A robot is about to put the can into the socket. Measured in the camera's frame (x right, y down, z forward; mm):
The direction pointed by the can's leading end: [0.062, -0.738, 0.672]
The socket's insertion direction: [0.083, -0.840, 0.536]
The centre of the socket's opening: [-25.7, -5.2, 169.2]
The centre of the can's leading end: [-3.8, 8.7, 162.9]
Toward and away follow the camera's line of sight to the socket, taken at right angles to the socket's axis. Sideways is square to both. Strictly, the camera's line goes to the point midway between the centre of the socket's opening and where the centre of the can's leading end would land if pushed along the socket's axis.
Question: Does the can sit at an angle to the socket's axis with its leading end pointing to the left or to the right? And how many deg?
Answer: 0°
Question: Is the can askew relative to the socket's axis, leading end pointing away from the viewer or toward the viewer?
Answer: away
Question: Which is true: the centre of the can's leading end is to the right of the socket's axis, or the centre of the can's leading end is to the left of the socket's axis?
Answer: right
